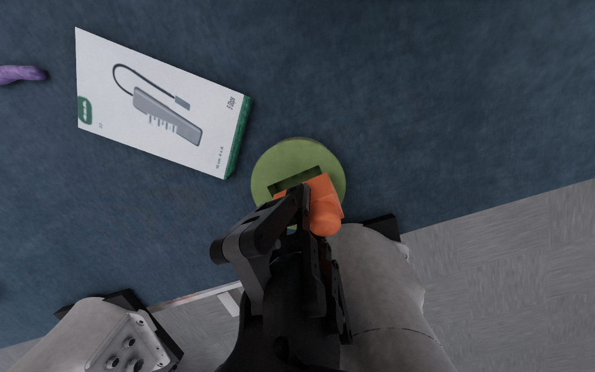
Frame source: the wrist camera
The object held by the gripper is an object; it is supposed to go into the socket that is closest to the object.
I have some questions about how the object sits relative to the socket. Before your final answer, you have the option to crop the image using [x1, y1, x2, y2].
[250, 120, 400, 270]
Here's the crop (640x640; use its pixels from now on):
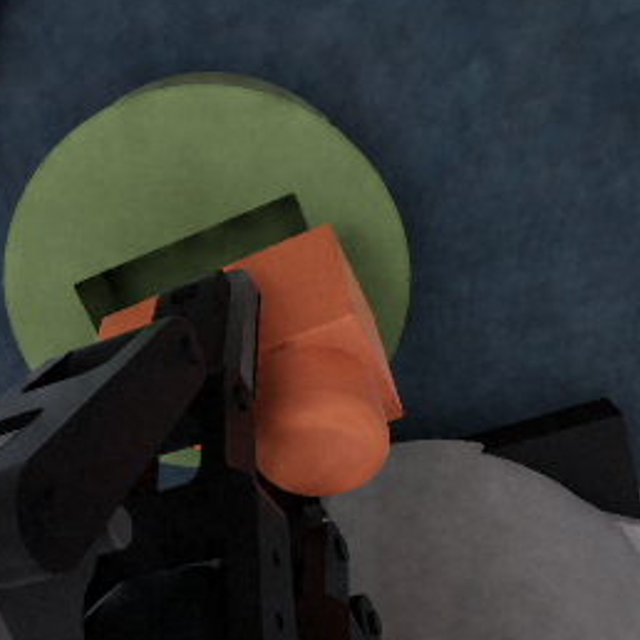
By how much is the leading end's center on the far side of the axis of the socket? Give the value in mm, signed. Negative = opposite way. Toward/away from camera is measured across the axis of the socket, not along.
+1.1
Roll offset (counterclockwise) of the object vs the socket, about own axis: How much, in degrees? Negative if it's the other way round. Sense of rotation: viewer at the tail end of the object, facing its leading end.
+3.0
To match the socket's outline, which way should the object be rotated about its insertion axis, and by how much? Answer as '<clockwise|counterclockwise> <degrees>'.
clockwise 3.0
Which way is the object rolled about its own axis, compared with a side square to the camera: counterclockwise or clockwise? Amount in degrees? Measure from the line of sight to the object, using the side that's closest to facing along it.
Counterclockwise, 23.8 deg
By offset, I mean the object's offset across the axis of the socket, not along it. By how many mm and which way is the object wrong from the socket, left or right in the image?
8.6 mm right
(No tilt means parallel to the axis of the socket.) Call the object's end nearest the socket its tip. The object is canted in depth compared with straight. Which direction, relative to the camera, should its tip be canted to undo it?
Away from the camera
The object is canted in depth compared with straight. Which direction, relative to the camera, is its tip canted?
Toward the camera
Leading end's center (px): (236, 316)
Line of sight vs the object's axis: 35.9 deg
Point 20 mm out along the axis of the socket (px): (202, 320)
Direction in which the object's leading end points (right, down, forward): [0.01, -0.55, 0.84]
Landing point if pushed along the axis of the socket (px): (235, 298)
